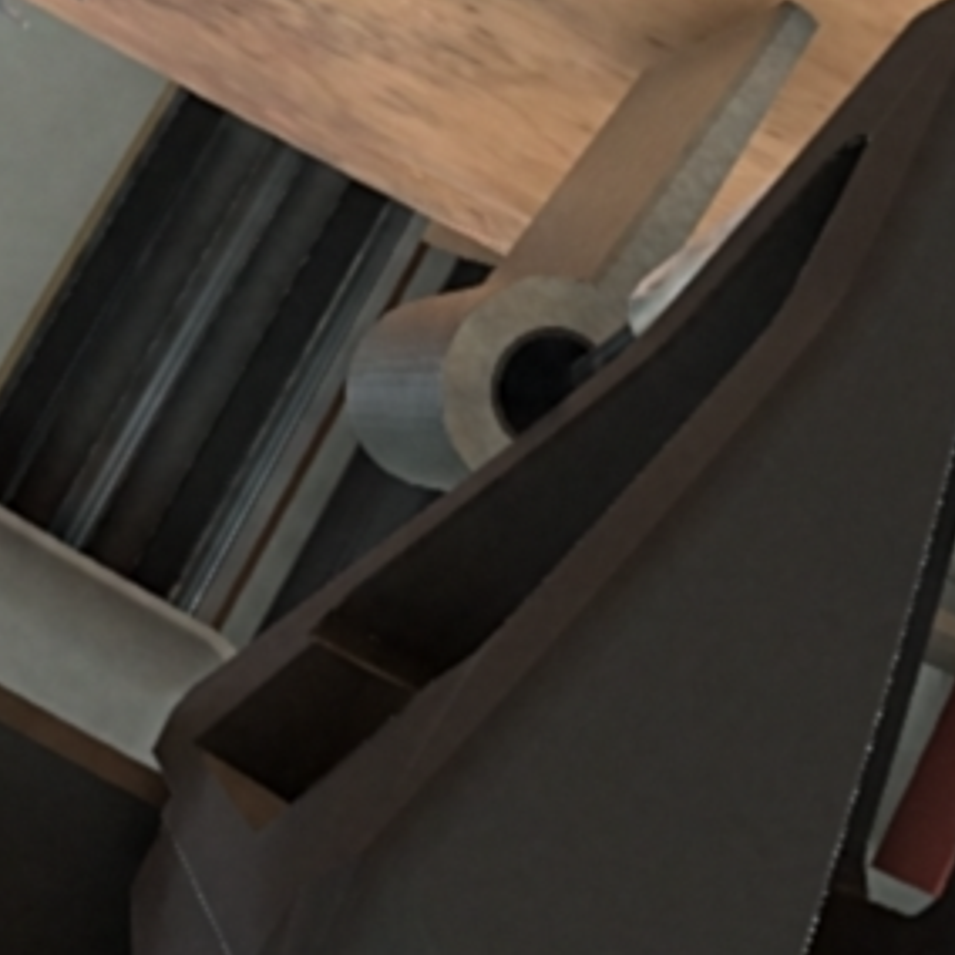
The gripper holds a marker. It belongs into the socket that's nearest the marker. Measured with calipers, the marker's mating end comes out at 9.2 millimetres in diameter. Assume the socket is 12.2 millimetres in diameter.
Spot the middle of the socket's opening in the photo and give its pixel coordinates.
(553, 391)
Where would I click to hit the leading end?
(584, 379)
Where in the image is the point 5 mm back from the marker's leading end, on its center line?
(605, 365)
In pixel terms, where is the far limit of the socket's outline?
(607, 389)
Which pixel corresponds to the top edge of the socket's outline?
(551, 334)
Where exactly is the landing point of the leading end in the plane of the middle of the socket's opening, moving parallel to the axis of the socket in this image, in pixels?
(577, 379)
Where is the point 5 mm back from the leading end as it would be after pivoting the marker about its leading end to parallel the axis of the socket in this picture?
(601, 378)
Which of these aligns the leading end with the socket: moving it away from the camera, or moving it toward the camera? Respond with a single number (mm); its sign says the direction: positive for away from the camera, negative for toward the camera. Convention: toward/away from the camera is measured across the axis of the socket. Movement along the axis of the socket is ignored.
-2.7
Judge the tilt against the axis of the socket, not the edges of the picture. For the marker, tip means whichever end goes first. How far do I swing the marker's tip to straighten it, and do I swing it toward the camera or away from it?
7°, away from the camera
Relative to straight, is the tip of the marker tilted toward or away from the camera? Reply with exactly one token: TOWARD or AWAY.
TOWARD
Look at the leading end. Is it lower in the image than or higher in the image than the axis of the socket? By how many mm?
higher, 1.2 mm
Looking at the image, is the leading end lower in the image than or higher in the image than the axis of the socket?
higher
